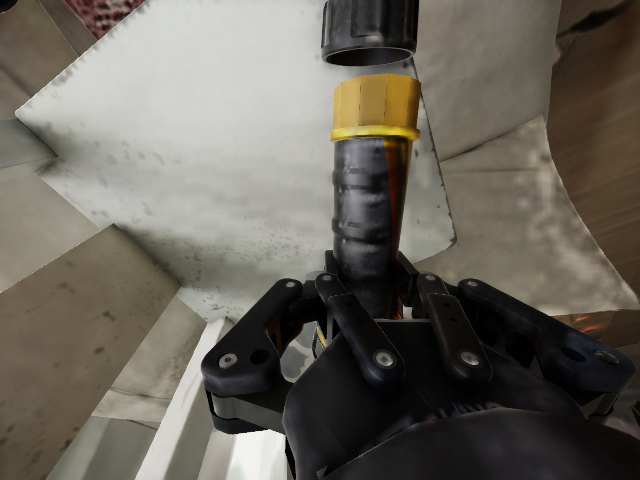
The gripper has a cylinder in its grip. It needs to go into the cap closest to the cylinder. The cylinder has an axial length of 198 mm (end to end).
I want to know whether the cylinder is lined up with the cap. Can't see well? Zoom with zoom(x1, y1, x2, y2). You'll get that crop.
zoom(150, 0, 510, 360)
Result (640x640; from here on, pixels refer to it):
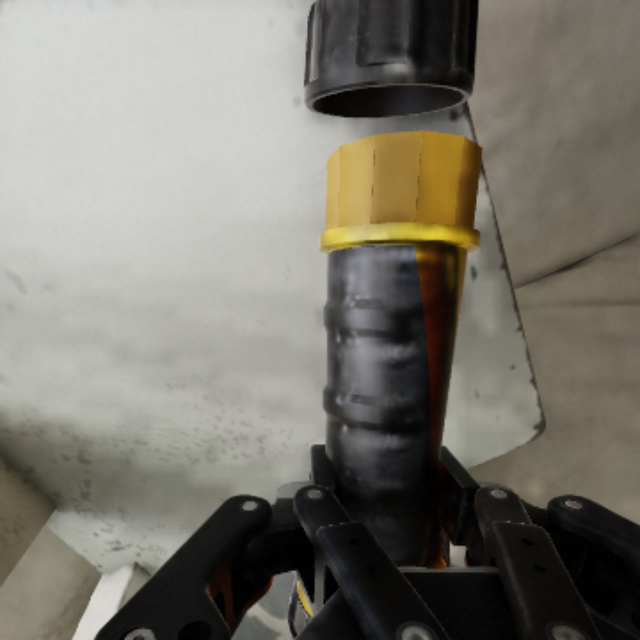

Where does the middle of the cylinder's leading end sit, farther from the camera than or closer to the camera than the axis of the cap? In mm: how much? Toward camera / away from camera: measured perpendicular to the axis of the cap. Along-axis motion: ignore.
Hard to tell from this view: probably between 15 mm closer and 3 mm closer. A closer look or another angle would help.
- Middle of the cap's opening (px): (385, 103)
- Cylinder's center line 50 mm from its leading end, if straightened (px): (390, 322)

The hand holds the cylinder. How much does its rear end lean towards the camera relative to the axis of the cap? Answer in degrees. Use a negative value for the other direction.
11.8

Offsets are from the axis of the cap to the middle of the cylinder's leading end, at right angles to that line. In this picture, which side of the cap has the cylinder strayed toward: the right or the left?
It has strayed toward the right.

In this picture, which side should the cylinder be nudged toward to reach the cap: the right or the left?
It should be nudged toward the left.
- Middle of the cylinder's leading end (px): (402, 160)
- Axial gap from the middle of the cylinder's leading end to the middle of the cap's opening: 17 mm
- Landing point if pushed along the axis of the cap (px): (407, 92)
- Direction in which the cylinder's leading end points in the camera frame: [0.01, -0.96, -0.28]
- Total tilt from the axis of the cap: 11.8 deg
